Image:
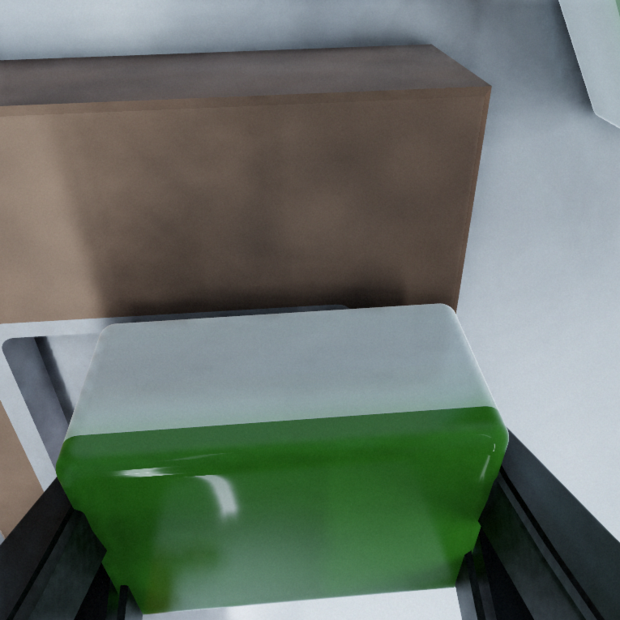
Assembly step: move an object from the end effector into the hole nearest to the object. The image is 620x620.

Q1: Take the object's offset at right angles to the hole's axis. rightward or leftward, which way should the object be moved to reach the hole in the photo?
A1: leftward
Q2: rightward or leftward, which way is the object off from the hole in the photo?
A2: rightward
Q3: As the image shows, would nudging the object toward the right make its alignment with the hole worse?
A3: Yes
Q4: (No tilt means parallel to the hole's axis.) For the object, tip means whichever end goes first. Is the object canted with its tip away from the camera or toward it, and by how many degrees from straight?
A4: Tip toward the camera, 3.8°
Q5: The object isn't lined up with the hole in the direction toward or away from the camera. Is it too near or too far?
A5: Too near
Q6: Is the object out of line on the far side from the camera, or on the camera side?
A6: On the camera side, 11 mm.
